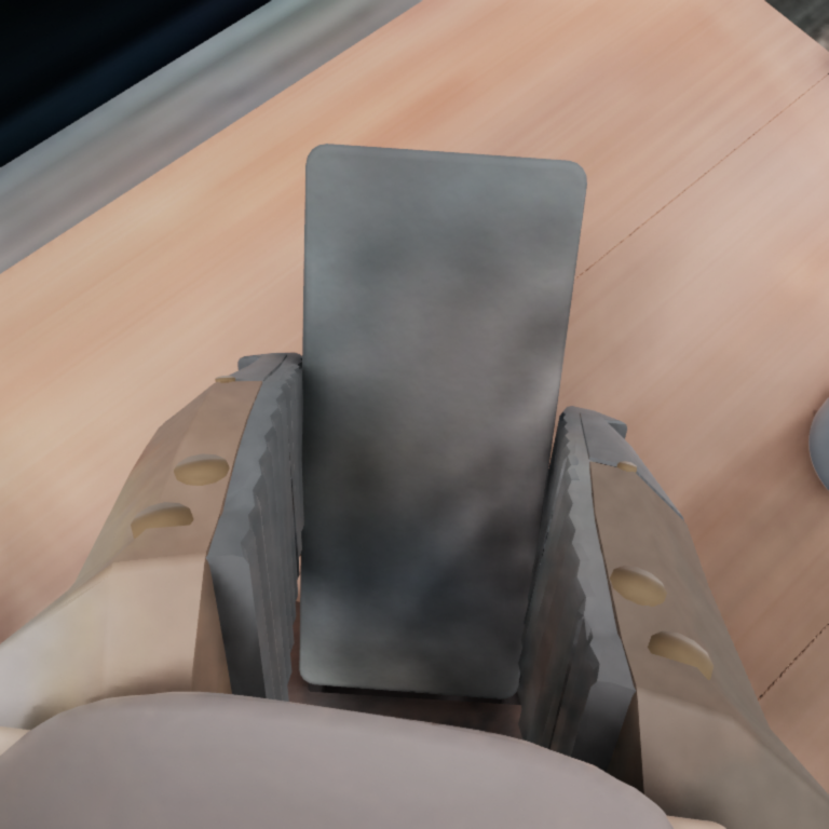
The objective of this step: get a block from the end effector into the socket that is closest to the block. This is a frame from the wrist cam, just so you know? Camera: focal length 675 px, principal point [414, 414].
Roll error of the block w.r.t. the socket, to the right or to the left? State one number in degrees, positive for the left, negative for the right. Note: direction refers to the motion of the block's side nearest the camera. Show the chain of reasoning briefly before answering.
Across its leading end, its midline runs from [313, 643] to [507, 658]
Matched to the socket, that would run from [313, 644] to [506, 657]
So it's rolled about 1° to the left
=> 1
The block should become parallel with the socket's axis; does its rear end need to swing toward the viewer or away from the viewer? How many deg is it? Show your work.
Leading end at [410, 650]
50 mm back along its center line: [423, 477]
If it were straight, that would be at [423, 471]
The difference has a component of 5.6 px toward the viewer
At about 1.28 px/mm, that's 5.6 / 1.28 = 4.4 mm
Its rear end leans asin(4.4 / 50) = 5° that way, so its leading end points away from the viewer
=> away, 5°
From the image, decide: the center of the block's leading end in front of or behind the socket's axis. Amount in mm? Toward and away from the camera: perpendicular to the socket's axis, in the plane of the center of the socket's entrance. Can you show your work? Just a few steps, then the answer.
Leading end at [410, 650], socket at [418, 657]
Gap along the axis ≈ 2.2 mm
Pushed straight in, it lands at [409, 658]
Its miss has a component of 1.3 px toward the viewer
Scale that way ≈ 2.17 px/mm
Offset = 1.3 / 2.17 = 0.6 mm
=> in front, 0.6 mm
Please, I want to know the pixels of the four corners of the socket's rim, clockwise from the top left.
[325, 617], [510, 629], [529, 705], [306, 691]
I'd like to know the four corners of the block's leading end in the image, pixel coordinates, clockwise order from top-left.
[323, 606], [501, 620], [513, 703], [301, 686]
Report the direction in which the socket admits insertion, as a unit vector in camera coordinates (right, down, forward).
[-0.07, 0.97, 0.23]
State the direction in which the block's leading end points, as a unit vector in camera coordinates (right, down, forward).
[-0.07, 0.95, 0.31]
